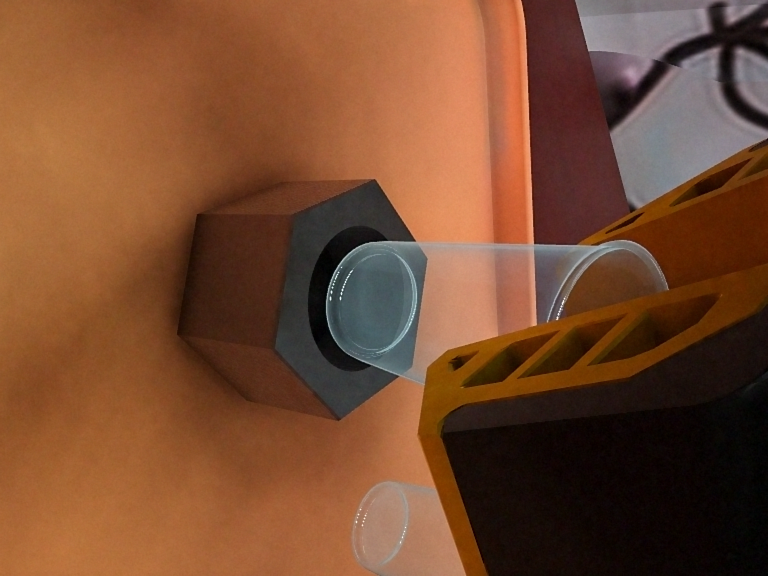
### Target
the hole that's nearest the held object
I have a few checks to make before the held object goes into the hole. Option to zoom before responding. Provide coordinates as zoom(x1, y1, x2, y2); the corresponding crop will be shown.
zoom(230, 130, 620, 520)
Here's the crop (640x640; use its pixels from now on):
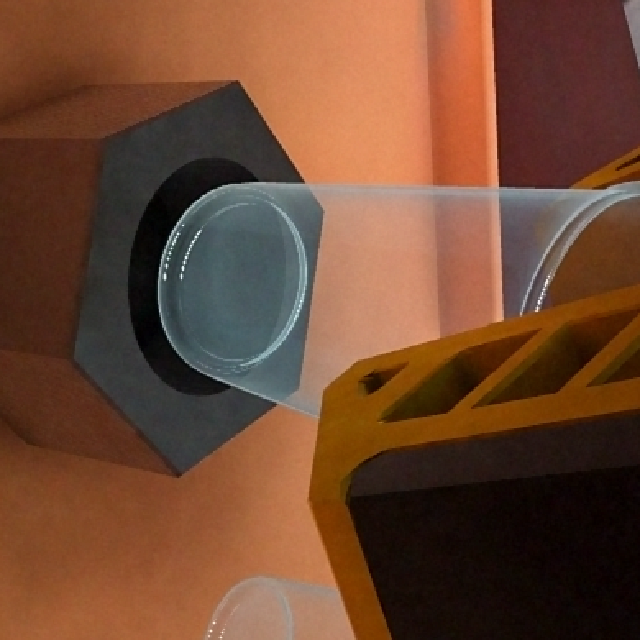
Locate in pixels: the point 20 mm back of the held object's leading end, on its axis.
(354, 304)
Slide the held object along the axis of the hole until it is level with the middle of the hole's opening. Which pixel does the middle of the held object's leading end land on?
(211, 278)
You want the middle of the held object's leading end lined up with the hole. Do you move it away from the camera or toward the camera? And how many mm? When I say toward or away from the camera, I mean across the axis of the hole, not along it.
0.1 mm away
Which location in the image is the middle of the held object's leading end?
(235, 280)
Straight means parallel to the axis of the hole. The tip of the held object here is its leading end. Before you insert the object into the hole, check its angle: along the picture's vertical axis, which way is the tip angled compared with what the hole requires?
Up
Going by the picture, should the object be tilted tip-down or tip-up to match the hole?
tip-down
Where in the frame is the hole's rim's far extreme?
(285, 283)
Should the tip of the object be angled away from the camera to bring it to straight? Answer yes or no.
no
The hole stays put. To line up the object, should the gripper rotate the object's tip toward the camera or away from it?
Rotate the tip 9° toward the camera.
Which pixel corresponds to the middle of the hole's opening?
(212, 276)
